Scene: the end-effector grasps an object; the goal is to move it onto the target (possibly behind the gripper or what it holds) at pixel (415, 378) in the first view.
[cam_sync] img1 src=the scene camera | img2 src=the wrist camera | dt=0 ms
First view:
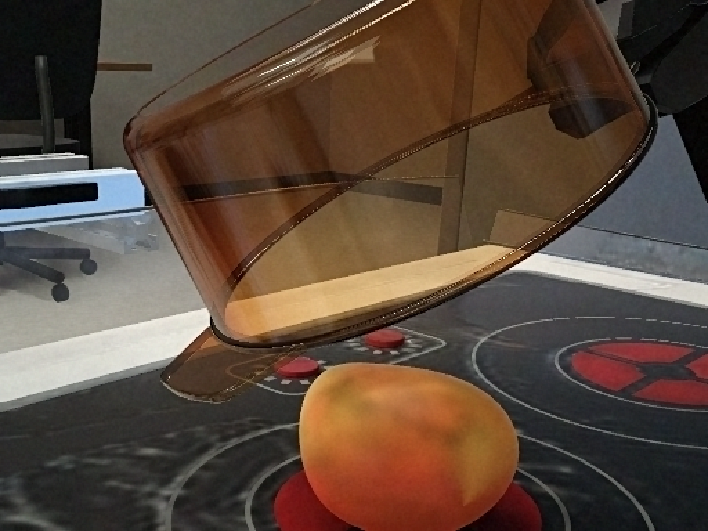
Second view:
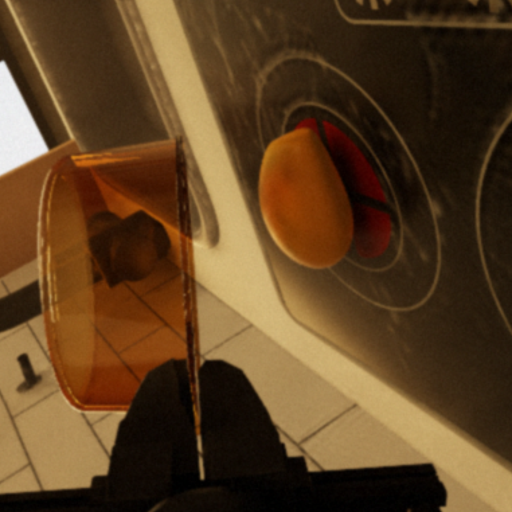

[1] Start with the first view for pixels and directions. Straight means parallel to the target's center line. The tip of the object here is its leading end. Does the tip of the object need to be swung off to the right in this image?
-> No.

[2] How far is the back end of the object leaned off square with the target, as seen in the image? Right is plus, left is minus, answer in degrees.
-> -28.3°

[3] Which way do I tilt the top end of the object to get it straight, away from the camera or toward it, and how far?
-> Away from the camera, 10.6 degrees

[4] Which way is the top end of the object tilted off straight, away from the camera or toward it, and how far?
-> Toward the camera, 10.6 degrees
